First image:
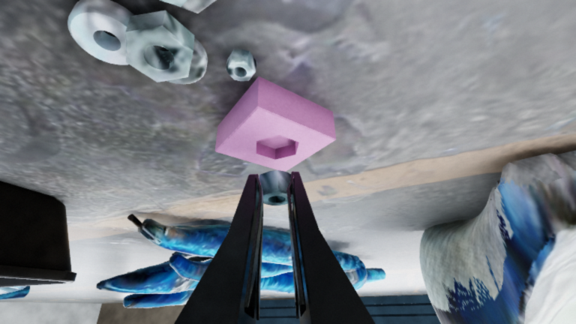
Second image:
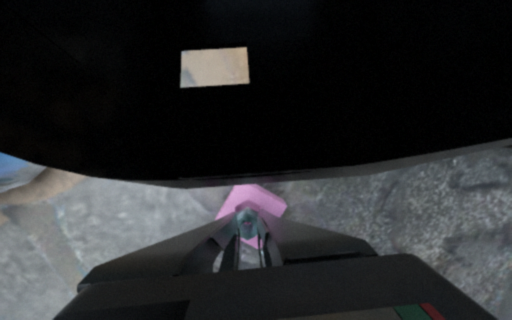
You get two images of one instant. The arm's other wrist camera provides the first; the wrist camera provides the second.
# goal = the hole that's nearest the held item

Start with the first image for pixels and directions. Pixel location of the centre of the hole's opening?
(276, 148)
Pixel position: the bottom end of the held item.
(276, 177)
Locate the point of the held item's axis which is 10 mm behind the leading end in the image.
(276, 197)
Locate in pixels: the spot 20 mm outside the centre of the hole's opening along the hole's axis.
(277, 185)
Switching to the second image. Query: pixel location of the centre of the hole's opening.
(247, 214)
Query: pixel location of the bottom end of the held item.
(247, 218)
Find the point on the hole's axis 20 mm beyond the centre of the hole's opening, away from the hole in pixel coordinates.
(247, 227)
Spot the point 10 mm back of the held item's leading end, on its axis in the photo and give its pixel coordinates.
(247, 226)
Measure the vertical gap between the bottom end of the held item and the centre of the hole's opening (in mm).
14.6 mm
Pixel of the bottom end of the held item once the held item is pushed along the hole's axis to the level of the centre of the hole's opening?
(247, 210)
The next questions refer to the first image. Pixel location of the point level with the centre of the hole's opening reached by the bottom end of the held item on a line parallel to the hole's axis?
(276, 151)
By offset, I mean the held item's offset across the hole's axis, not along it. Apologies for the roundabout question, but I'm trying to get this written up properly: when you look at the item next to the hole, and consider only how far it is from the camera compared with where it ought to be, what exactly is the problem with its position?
It's too far from the camera
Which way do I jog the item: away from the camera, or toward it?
toward
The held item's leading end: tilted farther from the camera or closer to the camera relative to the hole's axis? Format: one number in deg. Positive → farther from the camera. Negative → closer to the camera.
3
